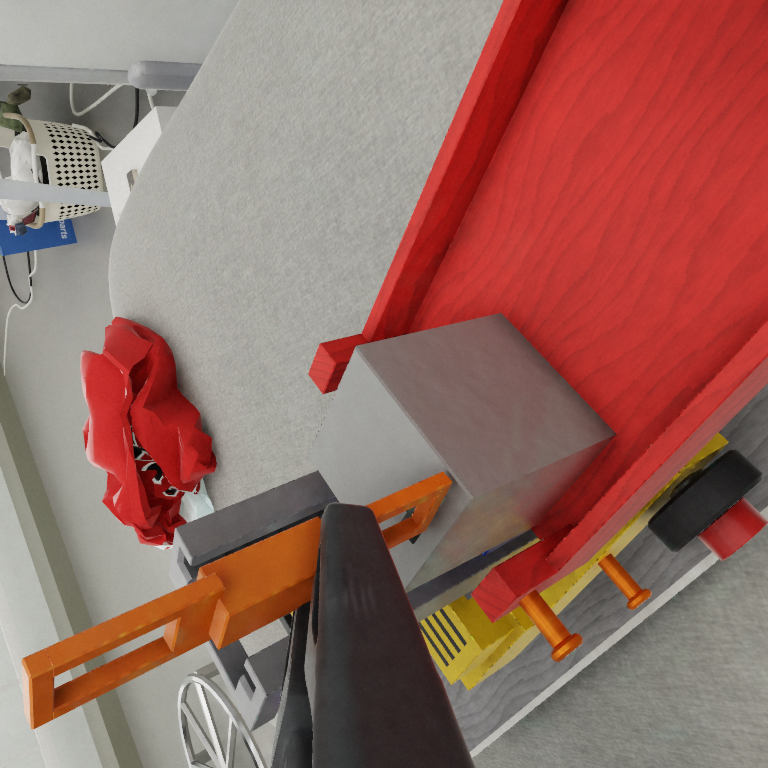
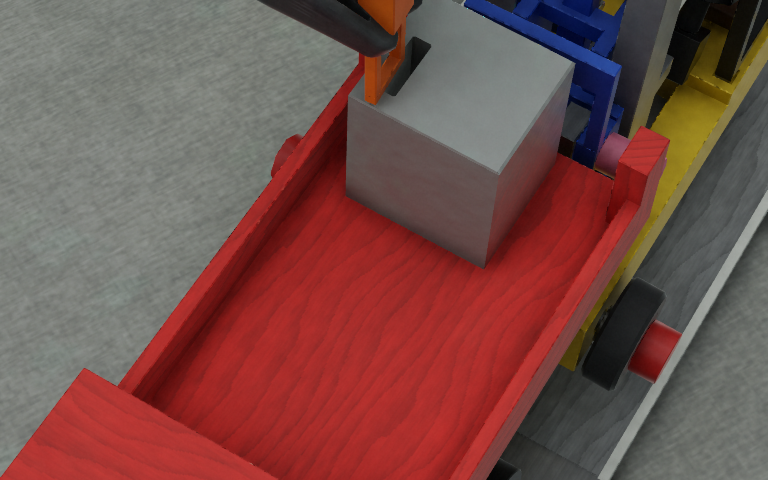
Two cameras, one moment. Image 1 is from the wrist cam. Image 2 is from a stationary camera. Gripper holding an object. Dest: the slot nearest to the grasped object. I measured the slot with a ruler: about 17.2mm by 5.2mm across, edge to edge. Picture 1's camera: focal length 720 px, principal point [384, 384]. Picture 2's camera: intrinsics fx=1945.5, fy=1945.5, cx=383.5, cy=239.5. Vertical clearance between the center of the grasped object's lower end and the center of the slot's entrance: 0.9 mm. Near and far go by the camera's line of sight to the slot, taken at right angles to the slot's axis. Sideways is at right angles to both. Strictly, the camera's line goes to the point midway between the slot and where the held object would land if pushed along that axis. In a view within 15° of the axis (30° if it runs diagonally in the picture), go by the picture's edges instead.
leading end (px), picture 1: [434, 501]
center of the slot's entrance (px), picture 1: [421, 511]
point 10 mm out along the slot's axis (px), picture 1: [382, 528]
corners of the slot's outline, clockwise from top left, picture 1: [430, 475], [446, 496], [413, 545], [398, 524]
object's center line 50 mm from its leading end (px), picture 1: [192, 616]
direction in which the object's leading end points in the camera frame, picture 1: [0.75, -0.24, 0.62]
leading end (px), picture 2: [384, 79]
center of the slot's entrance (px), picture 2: [404, 66]
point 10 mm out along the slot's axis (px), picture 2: [405, 41]
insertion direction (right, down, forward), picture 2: [-0.03, 0.49, 0.87]
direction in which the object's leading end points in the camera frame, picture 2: [-0.01, 0.51, 0.86]
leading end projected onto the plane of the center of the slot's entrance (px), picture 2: [384, 81]
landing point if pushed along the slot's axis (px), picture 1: [438, 499]

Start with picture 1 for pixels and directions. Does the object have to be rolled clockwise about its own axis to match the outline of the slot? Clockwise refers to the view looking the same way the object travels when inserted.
yes

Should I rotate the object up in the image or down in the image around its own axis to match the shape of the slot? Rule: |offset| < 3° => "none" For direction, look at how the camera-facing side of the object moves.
down

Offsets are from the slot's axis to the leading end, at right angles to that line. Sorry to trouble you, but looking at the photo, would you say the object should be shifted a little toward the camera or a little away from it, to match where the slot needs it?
away

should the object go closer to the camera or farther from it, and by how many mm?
farther from the camera, 6.3 mm

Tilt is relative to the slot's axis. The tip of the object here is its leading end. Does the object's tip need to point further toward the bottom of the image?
Yes

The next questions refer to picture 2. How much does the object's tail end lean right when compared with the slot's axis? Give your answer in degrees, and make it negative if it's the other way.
-1
